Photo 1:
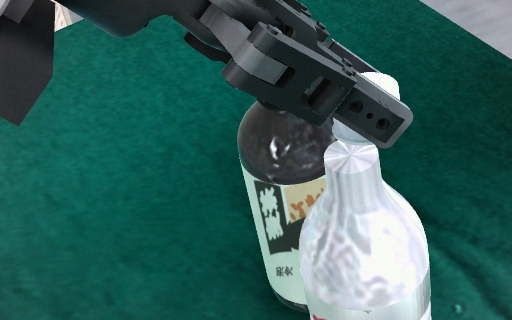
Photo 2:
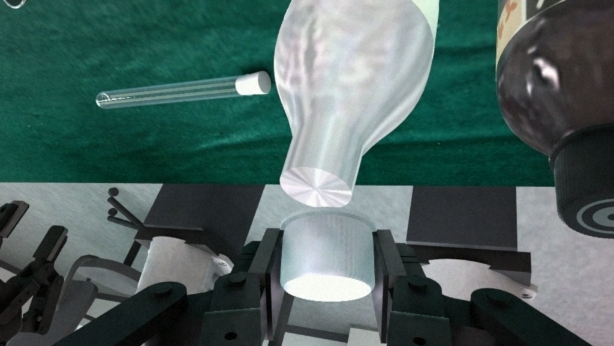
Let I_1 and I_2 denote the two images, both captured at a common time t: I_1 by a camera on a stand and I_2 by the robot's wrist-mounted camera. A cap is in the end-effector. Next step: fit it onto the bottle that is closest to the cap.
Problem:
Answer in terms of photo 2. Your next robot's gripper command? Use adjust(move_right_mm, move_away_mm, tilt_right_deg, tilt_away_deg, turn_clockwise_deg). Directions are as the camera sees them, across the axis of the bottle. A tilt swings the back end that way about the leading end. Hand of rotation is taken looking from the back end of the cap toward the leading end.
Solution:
adjust(-7.9, -10.4, -12, 0, 0)

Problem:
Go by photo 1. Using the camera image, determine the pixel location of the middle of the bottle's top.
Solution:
[350, 154]

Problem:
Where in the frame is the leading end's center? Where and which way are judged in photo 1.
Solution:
[368, 127]

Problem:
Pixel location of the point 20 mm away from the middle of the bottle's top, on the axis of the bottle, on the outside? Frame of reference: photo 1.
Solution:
[347, 122]

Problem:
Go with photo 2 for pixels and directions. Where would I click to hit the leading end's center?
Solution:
[328, 228]

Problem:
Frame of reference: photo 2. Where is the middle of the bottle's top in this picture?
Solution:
[315, 189]

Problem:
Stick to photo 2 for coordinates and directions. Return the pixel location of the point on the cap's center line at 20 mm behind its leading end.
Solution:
[327, 283]

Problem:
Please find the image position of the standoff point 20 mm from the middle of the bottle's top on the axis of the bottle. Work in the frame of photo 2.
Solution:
[301, 240]

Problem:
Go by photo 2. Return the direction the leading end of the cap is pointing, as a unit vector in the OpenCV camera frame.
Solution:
[0.04, -0.85, 0.53]

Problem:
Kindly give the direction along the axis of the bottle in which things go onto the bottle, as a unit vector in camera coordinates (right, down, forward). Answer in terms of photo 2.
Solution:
[0.24, -0.82, 0.52]

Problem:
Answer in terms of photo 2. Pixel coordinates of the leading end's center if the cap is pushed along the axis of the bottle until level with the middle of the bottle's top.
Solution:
[333, 208]

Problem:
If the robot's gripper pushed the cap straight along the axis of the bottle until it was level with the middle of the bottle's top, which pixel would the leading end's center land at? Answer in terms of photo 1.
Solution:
[369, 140]
